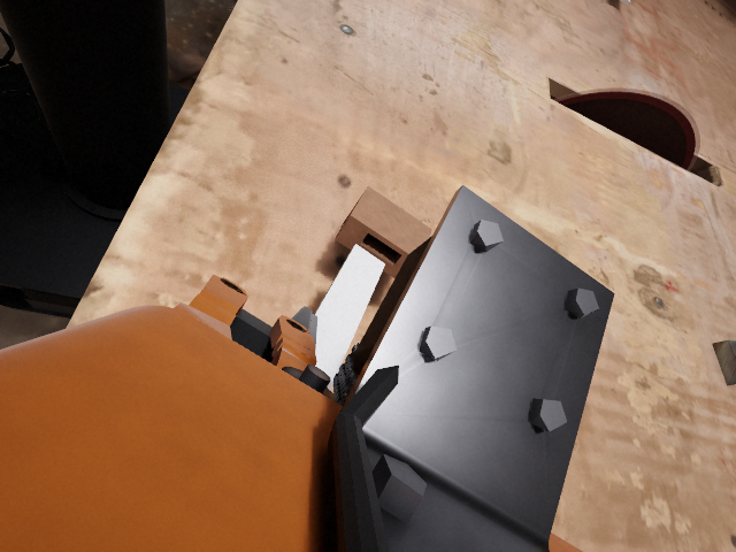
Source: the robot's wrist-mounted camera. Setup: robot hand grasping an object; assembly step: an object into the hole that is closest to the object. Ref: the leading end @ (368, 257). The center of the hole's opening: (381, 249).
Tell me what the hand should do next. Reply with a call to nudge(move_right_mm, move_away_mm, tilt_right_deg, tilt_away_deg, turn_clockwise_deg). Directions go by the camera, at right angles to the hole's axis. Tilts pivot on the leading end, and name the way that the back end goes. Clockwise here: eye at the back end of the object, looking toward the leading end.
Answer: nudge(5.3, 1.8, 2, -3, -1)
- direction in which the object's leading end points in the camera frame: [0.28, -0.59, 0.76]
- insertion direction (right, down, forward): [0.23, -0.56, 0.80]
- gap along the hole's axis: 15.5 mm
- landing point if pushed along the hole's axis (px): (374, 243)
